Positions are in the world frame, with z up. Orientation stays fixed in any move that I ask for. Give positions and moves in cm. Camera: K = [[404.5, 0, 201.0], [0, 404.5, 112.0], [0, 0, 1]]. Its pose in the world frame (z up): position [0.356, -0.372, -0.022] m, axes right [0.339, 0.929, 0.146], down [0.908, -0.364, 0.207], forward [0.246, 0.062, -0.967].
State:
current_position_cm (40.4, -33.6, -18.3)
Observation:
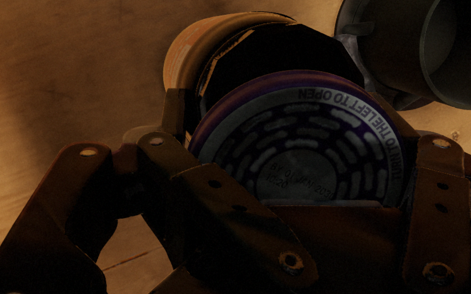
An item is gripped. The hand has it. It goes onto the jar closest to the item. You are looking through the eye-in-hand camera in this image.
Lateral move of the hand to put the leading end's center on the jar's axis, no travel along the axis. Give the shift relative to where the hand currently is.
(-1.4, 0.9, 0.0)
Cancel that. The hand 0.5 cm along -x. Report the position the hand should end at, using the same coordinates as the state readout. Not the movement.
(39.9, -33.6, -18.3)
